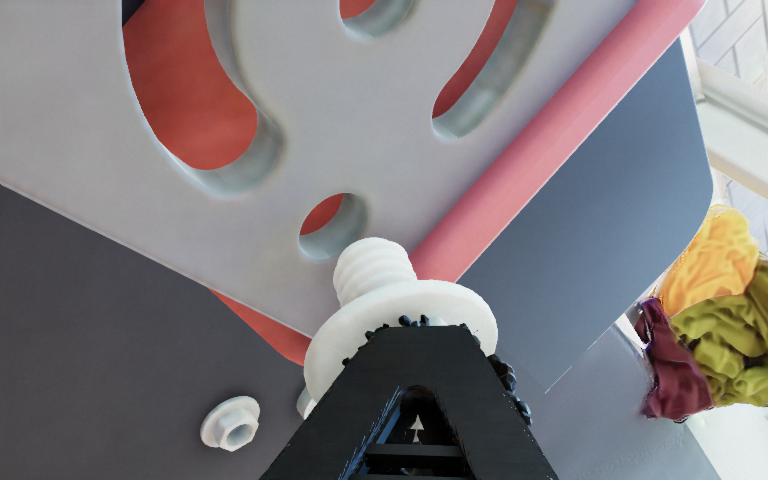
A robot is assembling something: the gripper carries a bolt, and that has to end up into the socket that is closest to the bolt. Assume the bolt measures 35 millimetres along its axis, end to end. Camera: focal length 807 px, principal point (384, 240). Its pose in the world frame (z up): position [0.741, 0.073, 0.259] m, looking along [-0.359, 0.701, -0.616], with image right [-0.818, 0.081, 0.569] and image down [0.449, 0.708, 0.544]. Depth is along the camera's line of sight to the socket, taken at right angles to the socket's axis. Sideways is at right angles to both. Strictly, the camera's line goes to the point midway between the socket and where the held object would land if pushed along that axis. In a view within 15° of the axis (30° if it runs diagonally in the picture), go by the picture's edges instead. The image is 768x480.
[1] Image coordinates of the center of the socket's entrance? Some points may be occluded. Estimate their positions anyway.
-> (334, 227)

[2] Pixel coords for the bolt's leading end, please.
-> (369, 262)

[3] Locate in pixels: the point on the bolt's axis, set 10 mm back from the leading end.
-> (382, 298)

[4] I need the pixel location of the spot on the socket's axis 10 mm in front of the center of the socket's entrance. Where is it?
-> (362, 255)

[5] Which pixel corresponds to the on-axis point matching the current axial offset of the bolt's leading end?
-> (360, 254)

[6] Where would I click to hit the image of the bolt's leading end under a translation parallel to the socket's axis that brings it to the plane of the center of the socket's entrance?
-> (343, 235)

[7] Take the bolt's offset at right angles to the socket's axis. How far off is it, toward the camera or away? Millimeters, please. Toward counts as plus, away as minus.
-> -3.5 mm

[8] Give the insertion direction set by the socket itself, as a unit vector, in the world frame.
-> [0.00, 0.00, -1.00]

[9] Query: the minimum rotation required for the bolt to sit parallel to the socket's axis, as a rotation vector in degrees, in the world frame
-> [-1, -20, 0]

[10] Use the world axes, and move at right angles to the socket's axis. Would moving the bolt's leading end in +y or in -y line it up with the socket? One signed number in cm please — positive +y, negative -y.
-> -0.31

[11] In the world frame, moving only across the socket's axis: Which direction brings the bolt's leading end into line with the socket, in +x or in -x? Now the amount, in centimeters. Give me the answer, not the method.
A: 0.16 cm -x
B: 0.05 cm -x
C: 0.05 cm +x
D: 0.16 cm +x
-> D

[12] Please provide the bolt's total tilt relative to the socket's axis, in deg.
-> 20
